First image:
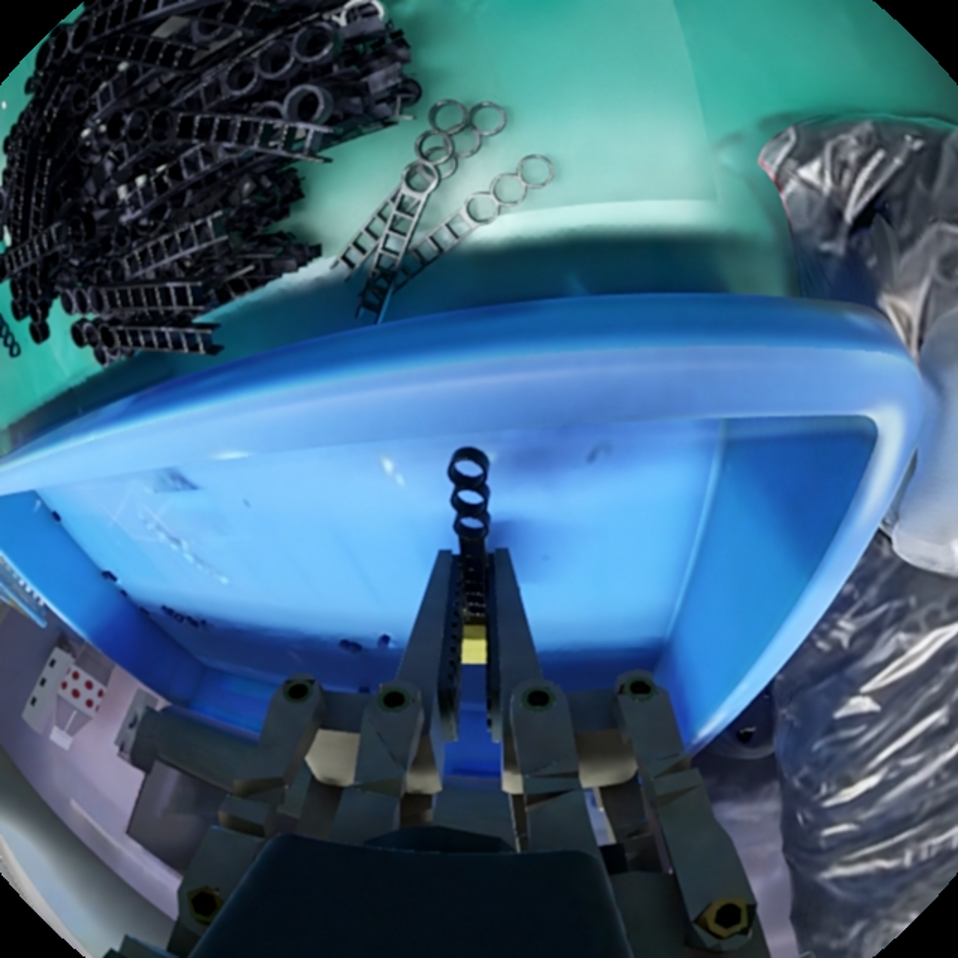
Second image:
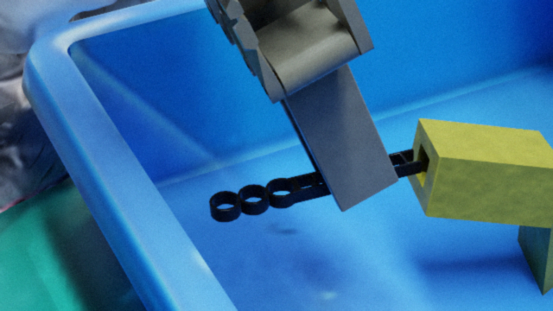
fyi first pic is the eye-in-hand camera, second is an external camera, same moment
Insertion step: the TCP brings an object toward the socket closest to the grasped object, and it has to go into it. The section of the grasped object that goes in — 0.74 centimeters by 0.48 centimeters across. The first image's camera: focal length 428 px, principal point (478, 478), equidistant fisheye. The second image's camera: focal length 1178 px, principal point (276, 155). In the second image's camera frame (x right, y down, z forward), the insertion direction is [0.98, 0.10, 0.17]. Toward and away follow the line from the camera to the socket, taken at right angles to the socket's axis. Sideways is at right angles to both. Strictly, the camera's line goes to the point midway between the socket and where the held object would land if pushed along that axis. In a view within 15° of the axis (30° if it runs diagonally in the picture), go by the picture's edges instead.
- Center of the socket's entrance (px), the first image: (481, 612)
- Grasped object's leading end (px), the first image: (478, 616)
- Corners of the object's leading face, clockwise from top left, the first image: (468, 609), (489, 611), (487, 623), (466, 620)
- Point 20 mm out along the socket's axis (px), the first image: (491, 593)
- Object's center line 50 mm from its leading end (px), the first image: (471, 511)
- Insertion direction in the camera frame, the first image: [-0.15, 0.57, 0.81]
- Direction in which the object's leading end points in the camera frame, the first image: [0.03, 0.77, 0.63]
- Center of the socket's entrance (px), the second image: (421, 165)
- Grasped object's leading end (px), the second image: (416, 160)
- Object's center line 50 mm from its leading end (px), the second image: (268, 196)
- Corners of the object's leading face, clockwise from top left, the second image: (412, 148), (421, 161), (421, 173), (412, 159)
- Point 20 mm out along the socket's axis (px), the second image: (362, 159)
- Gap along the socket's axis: 3 mm
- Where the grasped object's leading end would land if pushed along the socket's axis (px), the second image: (424, 161)
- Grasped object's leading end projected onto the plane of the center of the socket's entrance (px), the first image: (477, 618)

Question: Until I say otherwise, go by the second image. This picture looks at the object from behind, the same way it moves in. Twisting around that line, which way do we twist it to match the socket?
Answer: Counterclockwise.

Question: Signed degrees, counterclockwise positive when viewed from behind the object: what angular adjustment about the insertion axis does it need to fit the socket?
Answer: +11

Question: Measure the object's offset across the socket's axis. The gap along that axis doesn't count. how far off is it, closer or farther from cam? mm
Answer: closer, 3 mm

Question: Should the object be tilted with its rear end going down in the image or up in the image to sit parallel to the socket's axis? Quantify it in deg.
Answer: Up, 18 degrees

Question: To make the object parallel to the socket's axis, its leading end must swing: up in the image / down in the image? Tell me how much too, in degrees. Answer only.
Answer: Down, 18 degrees

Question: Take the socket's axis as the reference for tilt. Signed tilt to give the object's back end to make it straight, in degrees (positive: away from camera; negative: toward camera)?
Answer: +3°

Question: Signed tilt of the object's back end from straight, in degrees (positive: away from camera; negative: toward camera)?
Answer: -3°

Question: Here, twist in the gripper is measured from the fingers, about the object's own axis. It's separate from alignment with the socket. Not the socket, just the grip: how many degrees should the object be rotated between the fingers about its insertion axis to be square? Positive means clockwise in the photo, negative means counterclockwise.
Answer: -9°

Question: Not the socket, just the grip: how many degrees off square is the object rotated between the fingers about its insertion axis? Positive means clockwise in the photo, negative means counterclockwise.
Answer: 9°

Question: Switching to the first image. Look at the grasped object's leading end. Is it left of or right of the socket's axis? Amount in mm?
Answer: Left, 1 mm
